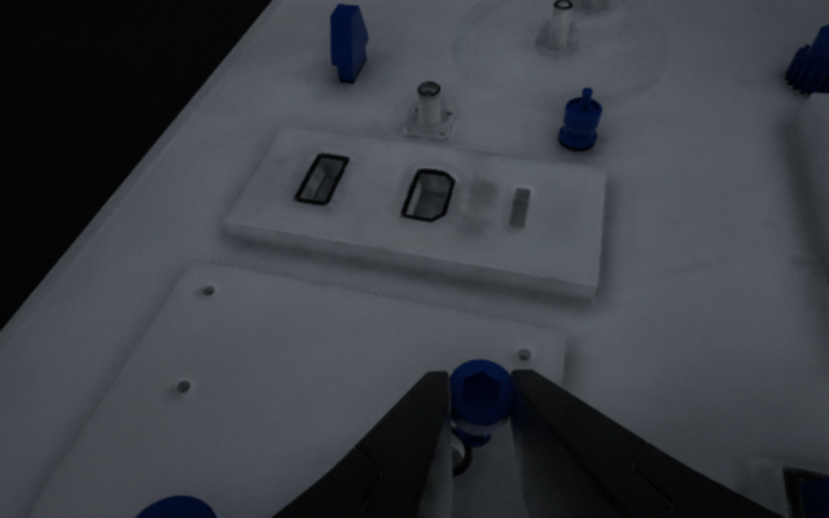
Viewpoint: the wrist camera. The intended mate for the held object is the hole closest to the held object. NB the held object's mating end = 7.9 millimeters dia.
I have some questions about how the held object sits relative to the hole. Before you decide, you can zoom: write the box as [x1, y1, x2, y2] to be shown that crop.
[380, 360, 530, 510]
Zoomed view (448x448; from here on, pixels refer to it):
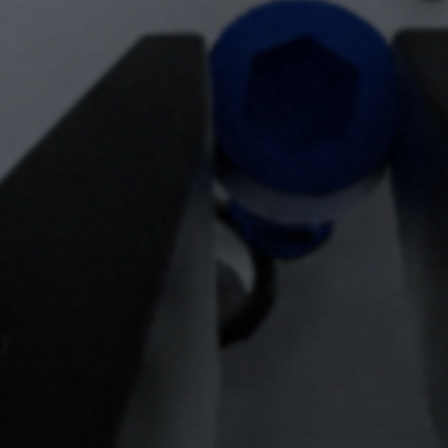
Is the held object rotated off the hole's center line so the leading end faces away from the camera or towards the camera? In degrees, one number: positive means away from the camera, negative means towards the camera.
+8
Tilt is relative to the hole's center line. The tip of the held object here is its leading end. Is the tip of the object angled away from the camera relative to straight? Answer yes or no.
yes
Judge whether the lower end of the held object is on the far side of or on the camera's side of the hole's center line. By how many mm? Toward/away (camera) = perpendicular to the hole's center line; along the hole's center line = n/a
3 mm to the far side
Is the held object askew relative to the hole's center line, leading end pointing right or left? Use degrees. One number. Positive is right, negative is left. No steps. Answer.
-1
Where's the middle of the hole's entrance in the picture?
(193, 270)
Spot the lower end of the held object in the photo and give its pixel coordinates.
(282, 207)
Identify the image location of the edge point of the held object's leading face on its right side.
(337, 211)
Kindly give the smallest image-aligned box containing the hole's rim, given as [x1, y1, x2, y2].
[133, 212, 252, 330]
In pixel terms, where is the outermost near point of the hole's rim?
(189, 331)
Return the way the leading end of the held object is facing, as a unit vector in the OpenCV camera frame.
[0.05, 0.51, 0.86]
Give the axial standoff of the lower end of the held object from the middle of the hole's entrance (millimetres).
7
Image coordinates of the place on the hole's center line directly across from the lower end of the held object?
(193, 236)
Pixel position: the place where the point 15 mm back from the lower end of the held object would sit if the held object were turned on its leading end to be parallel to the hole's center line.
(291, 120)
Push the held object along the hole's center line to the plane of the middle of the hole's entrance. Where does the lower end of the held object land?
(279, 242)
